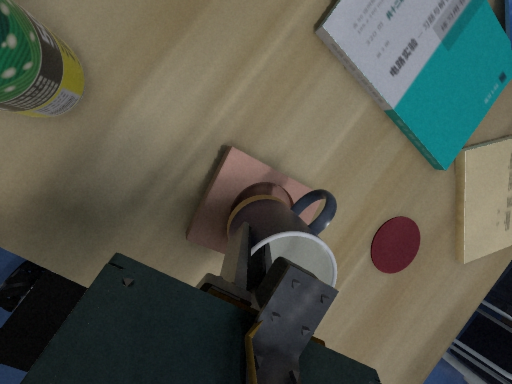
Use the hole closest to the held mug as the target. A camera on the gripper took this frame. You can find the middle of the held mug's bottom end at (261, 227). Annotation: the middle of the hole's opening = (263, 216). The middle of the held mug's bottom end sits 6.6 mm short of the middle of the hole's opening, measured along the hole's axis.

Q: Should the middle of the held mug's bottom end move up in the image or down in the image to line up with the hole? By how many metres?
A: 0.011 m up
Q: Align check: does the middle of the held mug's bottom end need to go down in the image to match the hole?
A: No
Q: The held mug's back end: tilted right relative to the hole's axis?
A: No
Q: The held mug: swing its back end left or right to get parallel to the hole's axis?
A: Right
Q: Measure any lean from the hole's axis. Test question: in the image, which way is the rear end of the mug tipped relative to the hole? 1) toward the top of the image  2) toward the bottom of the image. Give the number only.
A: 2
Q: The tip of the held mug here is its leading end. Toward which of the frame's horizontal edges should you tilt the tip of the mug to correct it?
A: Toward the bottom edge
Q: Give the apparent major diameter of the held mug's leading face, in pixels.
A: 69
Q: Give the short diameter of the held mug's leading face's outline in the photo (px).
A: 63
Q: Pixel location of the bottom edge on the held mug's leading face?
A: (260, 258)
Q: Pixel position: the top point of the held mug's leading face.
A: (262, 194)
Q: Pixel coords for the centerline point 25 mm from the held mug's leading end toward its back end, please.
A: (266, 237)
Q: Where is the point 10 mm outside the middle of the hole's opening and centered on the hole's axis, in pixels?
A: (266, 218)
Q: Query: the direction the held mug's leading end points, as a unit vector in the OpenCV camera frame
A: [-0.17, -0.25, 0.95]
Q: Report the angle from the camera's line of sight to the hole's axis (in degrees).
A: 24
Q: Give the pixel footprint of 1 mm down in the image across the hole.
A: 0.8
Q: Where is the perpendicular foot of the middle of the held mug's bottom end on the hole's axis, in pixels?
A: (265, 217)
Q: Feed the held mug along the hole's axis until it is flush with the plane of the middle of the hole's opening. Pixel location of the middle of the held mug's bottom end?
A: (259, 225)
